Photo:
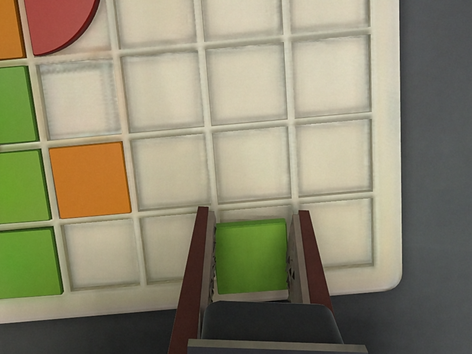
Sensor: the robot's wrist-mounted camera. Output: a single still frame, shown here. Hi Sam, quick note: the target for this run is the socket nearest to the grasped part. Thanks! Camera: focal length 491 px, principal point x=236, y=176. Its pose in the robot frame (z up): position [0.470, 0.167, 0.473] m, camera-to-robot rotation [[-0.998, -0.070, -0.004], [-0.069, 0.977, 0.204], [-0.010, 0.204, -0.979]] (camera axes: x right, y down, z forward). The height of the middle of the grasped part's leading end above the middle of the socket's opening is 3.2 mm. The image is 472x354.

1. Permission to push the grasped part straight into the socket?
Not yet. Swing the grasped part's tail end 6 degrees nearer to the camera, pivoting on its leading end. Shift the grasped part 0.26 cm to the right and 0.31 cm nearer to the camera. Then slide it straight in.

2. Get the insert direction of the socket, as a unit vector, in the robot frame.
[0.00, 0.00, -1.00]

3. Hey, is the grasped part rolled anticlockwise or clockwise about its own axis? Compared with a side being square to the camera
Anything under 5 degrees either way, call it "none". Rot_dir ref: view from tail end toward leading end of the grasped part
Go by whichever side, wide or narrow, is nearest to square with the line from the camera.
none

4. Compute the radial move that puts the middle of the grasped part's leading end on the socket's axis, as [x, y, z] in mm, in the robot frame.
[-2.1, -3.5, 0.0]

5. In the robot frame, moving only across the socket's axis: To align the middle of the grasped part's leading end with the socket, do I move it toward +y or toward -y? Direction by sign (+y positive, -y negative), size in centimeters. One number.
-0.35

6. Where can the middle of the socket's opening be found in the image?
x=257, y=242

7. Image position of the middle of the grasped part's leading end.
x=251, y=254

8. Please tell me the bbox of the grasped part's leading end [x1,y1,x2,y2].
[211, 217, 289, 288]

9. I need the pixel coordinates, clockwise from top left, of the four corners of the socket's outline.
x=217, y=209, x=292, y=204, x=296, y=274, x=223, y=279

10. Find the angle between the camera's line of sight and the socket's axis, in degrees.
19

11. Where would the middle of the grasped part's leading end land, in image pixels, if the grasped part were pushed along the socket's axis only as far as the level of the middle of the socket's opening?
x=250, y=251

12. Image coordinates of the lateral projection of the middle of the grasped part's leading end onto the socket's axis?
x=257, y=245

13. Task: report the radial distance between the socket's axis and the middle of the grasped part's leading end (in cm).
0.41

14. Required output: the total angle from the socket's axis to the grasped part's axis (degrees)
6
